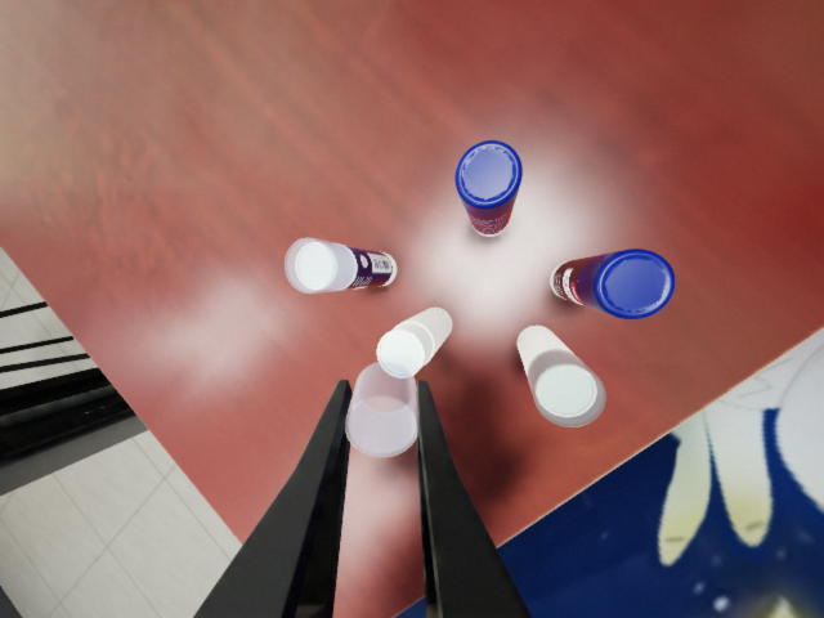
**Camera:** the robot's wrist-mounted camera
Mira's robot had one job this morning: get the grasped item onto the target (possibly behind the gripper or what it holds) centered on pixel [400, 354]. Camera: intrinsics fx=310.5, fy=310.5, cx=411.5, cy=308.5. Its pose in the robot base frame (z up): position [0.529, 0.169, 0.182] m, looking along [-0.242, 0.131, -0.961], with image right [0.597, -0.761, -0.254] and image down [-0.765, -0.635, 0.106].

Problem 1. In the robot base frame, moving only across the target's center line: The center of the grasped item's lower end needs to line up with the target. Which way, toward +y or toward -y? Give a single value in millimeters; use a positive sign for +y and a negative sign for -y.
5.4
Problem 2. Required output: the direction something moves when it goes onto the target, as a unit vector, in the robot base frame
[0.00, 0.00, -1.00]
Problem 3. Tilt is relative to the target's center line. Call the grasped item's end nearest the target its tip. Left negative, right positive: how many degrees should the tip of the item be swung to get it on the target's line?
16°
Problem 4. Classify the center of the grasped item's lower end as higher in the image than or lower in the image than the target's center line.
lower
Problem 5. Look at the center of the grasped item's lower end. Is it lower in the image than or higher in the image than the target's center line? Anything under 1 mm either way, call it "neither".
lower
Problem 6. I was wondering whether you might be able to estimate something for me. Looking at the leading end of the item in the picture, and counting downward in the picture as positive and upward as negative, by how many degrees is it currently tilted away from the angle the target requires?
-11°
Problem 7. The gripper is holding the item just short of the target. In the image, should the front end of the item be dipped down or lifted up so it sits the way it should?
down
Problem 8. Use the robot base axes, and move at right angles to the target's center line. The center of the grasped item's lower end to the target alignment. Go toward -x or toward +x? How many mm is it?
9.8 mm +x
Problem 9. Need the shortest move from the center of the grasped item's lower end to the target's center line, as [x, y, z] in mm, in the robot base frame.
[9.8, 5.4, 0.0]
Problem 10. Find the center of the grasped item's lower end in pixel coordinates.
(386, 388)
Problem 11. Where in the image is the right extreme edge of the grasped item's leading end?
(416, 386)
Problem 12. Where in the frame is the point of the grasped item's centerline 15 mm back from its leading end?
(383, 410)
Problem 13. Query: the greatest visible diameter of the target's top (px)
50
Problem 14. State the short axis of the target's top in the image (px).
46
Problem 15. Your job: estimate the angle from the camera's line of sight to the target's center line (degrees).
22
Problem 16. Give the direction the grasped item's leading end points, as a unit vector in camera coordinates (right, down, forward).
[-0.02, -0.30, 0.95]
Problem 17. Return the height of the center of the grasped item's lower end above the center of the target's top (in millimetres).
13.8
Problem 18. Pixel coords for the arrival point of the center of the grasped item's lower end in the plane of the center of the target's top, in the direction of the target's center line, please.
(396, 377)
